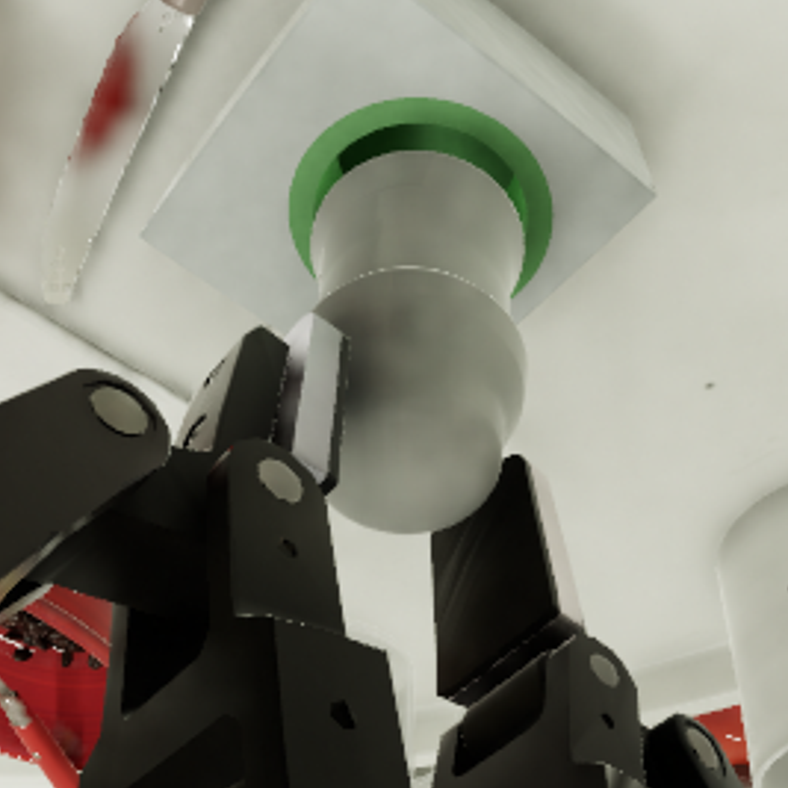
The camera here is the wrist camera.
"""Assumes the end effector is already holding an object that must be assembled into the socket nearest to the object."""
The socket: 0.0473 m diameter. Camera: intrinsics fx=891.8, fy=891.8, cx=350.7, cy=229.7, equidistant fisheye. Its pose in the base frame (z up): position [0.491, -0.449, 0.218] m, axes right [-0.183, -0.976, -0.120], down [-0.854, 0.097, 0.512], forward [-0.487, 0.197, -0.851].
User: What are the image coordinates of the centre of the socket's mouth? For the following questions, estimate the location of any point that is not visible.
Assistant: [419, 221]
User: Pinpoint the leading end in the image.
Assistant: [417, 247]
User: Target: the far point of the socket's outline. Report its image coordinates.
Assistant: [410, 307]
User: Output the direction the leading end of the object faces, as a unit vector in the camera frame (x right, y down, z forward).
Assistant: [0.09, -0.44, 0.89]
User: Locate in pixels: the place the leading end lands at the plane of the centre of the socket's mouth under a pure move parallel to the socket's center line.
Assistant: [420, 218]
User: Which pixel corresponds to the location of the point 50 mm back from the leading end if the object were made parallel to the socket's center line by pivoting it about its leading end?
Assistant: [398, 409]
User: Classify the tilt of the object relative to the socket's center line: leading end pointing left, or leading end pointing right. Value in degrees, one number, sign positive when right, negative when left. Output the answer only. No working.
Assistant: -1
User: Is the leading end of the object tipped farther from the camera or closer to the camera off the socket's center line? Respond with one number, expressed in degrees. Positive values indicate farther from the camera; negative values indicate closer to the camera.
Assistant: 5
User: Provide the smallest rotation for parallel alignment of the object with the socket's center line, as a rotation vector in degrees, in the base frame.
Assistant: [-2, -4, 0]
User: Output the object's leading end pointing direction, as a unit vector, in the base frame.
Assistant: [-0.08, 0.04, -1.00]
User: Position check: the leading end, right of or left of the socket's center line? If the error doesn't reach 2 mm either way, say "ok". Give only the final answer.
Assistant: ok
